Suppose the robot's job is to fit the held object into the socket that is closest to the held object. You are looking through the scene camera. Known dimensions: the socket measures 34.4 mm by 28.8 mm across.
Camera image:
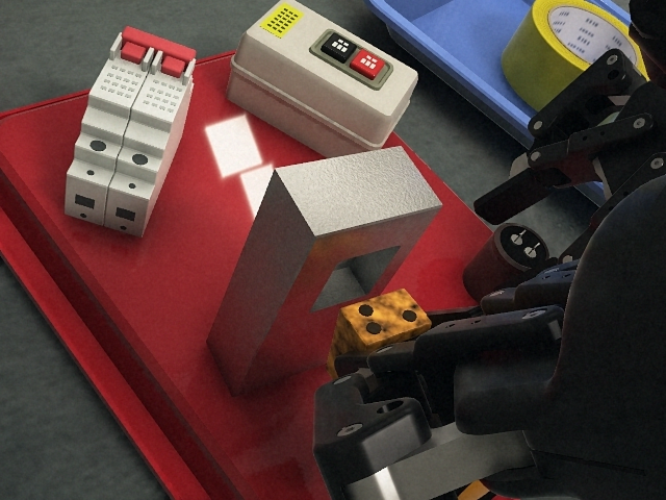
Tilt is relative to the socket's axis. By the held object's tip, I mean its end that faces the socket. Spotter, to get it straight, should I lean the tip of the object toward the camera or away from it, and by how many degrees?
Toward the camera, 13°
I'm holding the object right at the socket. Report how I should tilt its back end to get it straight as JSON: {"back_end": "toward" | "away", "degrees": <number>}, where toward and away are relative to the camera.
{"back_end": "away", "degrees": 13}
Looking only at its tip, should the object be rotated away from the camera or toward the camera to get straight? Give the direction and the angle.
Toward the camera, 13°
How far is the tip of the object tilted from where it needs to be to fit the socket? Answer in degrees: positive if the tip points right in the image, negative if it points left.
-6°
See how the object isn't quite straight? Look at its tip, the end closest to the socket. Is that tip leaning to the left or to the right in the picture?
Left
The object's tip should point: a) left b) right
b
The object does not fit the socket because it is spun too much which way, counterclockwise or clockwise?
counterclockwise
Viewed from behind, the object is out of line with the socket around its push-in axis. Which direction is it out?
Counterclockwise
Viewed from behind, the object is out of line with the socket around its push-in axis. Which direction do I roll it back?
Clockwise
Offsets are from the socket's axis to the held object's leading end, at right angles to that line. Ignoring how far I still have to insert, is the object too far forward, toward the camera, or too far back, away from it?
It's too far back.
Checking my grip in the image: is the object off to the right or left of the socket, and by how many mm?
Left, 6 mm
